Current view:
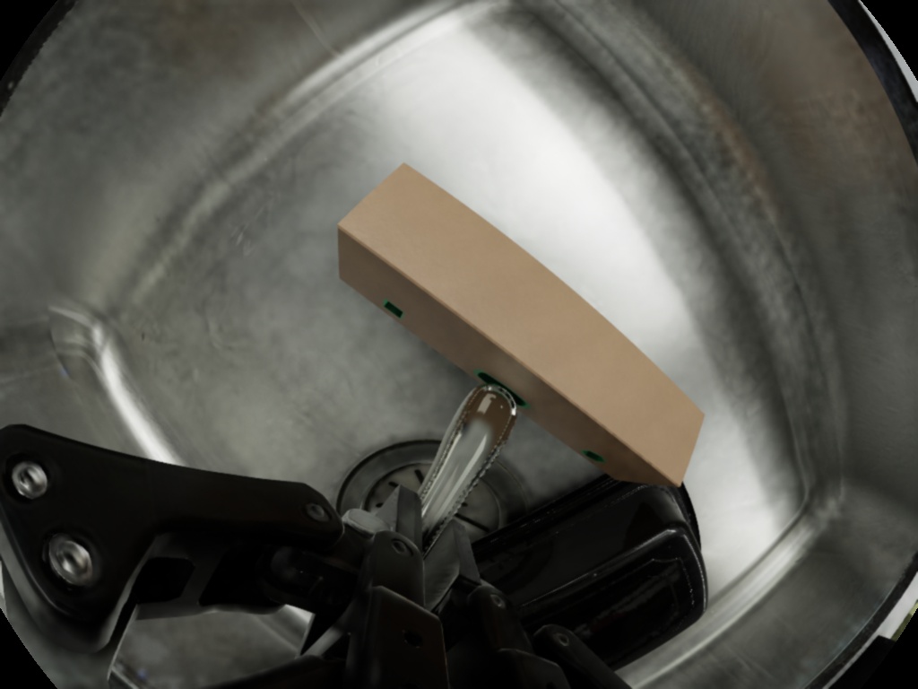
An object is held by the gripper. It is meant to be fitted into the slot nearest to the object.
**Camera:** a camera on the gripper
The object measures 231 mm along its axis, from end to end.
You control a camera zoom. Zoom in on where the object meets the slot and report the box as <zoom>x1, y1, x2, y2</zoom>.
<zoom>340, 320, 560, 540</zoom>
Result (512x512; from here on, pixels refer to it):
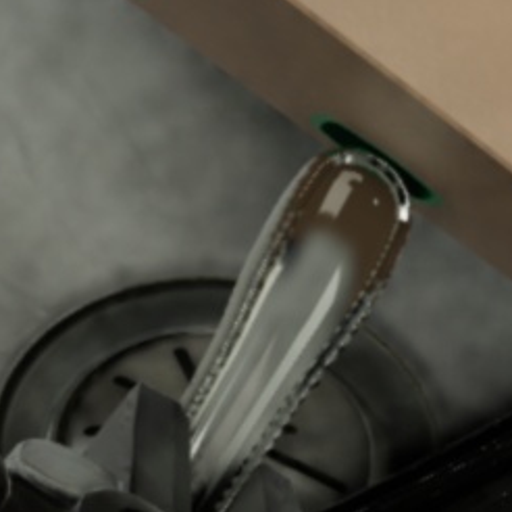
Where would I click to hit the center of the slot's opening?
(377, 162)
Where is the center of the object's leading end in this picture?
(377, 164)
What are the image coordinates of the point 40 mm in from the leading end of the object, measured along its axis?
(254, 376)
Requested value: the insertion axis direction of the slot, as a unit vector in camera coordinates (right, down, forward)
[0.53, -0.78, 0.34]
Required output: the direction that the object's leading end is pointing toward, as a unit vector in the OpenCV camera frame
[0.48, -0.68, 0.55]
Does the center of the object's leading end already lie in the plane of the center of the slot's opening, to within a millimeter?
Yes
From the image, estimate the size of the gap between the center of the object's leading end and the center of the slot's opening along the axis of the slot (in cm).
0.1 cm
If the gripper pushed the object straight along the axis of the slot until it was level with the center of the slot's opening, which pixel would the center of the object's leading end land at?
(378, 161)
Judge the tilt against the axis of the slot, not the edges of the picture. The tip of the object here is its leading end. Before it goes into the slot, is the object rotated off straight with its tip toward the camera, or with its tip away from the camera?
It's rotated with its tip away from the camera.
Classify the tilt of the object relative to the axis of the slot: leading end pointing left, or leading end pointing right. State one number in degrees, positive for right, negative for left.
-1.6
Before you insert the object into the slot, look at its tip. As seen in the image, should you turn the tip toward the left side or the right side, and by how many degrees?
The right side, 1.6 degrees
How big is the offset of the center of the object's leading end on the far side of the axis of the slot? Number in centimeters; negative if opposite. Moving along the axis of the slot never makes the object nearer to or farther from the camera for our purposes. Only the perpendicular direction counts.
-0.1
